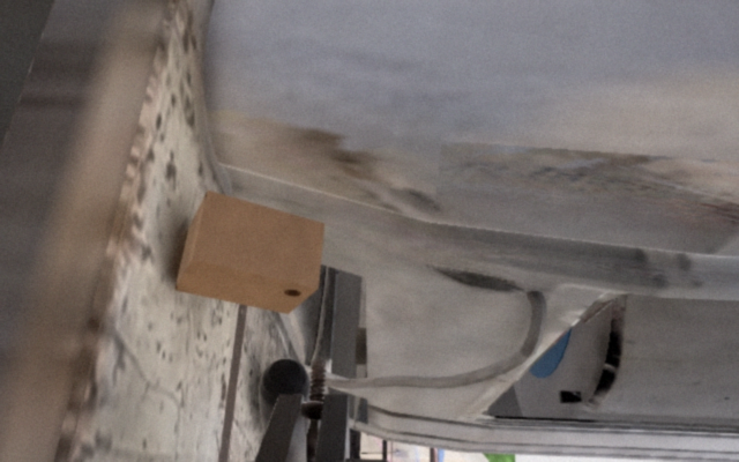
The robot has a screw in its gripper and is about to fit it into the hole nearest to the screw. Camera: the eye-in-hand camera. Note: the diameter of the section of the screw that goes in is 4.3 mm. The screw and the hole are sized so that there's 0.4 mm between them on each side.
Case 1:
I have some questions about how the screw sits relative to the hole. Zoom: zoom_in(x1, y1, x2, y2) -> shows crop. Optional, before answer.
zoom_in(250, 260, 430, 440)
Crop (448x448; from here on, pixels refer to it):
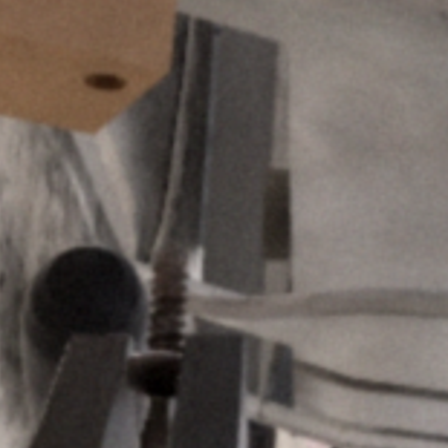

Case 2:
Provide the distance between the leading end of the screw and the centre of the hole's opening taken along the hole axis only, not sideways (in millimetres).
18.8 mm

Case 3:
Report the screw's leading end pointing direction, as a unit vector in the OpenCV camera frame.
[0.02, -0.80, 0.60]

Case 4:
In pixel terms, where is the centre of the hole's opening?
[104, 82]

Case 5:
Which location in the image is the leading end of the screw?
[172, 245]

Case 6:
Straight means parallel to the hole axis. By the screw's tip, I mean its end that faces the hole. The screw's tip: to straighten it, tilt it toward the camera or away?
Toward, by 8°.

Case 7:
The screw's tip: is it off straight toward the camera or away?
Away, by 8°.

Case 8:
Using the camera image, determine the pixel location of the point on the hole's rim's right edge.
[126, 84]

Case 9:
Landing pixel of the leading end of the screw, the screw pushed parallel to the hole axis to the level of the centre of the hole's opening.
[186, 93]
